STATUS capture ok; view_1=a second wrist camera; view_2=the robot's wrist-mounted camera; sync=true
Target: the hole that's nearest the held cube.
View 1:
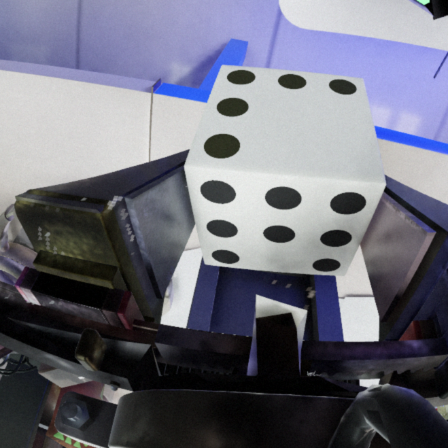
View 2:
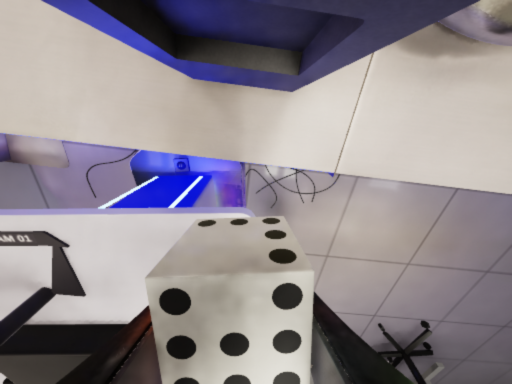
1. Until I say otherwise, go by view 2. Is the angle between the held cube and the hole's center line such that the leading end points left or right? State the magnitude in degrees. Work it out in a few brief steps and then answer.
Leading end at (236, 235)
50 mm back along its center line: (241, 320)
If it were straight, that would be at (231, 300)
The difference has a component of 9.9 px right
At about 1.73 px/mm, that's 9.9 / 1.73 = 5.7 mm
Its tail end leans asin(5.7 / 50) = 7° that way, so its leading end points left
Final answer: 7° left
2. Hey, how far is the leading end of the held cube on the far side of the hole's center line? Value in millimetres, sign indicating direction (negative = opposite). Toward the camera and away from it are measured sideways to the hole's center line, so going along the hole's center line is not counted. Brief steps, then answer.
View 2: leading end at (236, 235), hole at (231, 47)
View 1: leading end at (279, 215), hole at (266, 300)
Let g be the gap along the axis, d the offset away from view 2's camera, and s the offset to the right in view 2
s ≈ 7.2 mm
In view 2 it looks 71.8 mm out along the axis: 0.97 g + 0.24 d - 0.01 s = 71.8
In view 1 it looks 37.6 mm out along the axis: 0.6 g + 0.79 d - 0.1 s = 37.6
Solving: g = 76.5 mm, d = -9.6 mm
Final answer: -9.6
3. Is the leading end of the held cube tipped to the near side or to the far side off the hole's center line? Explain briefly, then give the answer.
If it were straight, the held cube would be seen about 129° from end-on
It's seen about 115° from end-on
Its tail end leans 129 - 115 = 14° to the near side, so its leading end points to the far side
Final answer: Far side
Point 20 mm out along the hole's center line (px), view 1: (272, 280)
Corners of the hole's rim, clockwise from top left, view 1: (221, 254), (313, 269), (319, 349), (207, 336)
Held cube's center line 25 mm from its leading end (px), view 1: (282, 178)
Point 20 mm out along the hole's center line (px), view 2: (228, 109)
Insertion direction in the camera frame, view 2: [0.11, -0.90, -0.42]
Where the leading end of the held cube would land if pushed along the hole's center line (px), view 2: (253, 42)
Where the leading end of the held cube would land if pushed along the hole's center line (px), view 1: (252, 309)
